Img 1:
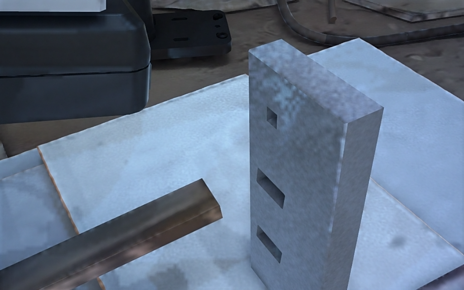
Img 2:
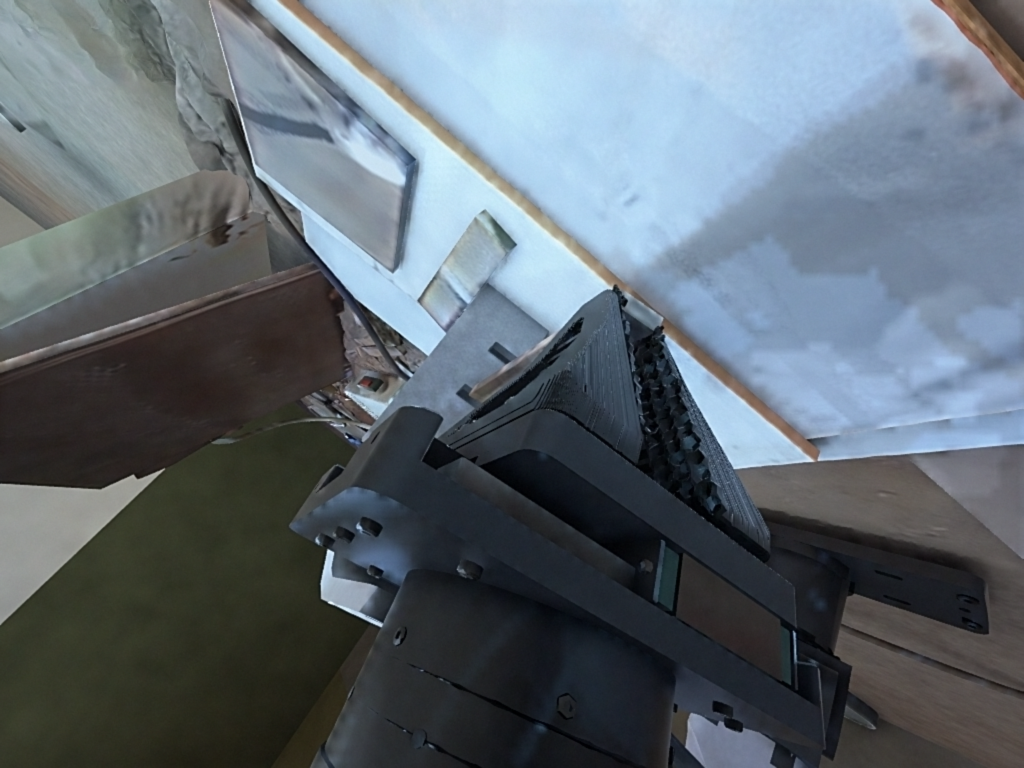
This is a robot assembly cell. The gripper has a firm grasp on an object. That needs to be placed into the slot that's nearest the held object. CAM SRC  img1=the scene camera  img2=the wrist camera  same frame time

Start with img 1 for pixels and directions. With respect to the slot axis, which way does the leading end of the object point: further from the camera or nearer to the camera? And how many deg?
13° nearer
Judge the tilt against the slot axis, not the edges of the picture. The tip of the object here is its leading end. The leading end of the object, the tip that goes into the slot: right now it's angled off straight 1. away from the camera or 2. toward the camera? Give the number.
2
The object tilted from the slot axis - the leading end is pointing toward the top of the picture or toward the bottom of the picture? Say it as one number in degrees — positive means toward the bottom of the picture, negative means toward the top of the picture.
-1
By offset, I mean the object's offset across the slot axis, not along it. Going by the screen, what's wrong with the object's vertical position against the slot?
It's high
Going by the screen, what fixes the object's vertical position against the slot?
Bring it lower
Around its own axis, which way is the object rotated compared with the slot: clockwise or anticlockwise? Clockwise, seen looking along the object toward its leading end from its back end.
anticlockwise
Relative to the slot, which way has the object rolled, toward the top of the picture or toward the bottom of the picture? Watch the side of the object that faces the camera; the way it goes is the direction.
up
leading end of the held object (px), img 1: [213, 197]
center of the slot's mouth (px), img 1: [270, 188]
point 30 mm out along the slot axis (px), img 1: [202, 219]
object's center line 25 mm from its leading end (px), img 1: [151, 226]
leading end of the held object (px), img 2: [485, 399]
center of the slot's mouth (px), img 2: [473, 398]
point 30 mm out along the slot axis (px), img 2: [487, 384]
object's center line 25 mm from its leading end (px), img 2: [510, 384]
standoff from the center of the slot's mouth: 22.8 mm
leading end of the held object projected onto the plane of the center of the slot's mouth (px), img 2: [474, 407]
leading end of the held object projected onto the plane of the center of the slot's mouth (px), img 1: [264, 174]
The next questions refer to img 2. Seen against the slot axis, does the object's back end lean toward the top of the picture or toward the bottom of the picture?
up
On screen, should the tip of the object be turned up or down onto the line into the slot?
up
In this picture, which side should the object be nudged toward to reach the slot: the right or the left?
It should be nudged toward the left.
